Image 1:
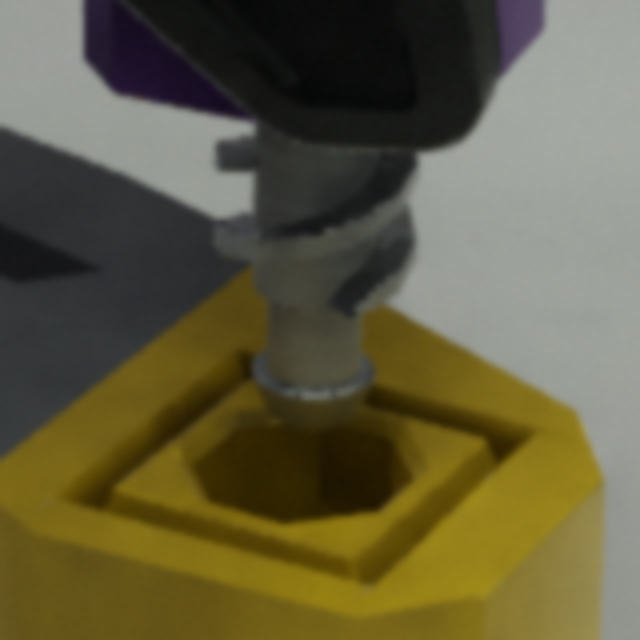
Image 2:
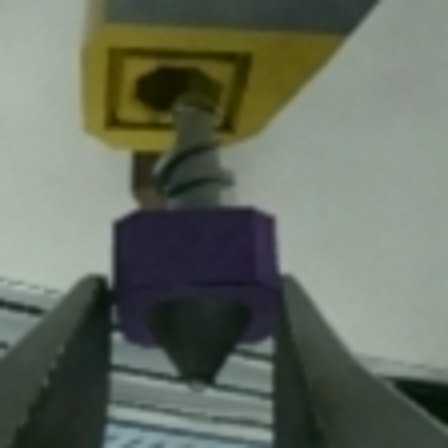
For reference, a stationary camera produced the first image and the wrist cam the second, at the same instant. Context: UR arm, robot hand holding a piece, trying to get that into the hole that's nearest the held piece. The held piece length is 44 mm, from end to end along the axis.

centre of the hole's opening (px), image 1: [303, 461]
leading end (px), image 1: [312, 411]
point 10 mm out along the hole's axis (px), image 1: [301, 308]
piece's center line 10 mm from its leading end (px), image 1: [315, 259]
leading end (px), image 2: [193, 101]
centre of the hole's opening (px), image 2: [174, 94]
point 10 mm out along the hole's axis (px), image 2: [175, 150]
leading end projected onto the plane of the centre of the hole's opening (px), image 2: [193, 91]
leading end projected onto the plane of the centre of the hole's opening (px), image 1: [312, 438]
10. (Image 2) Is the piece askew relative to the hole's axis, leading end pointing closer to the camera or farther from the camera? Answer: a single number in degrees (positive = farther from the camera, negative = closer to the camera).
-1
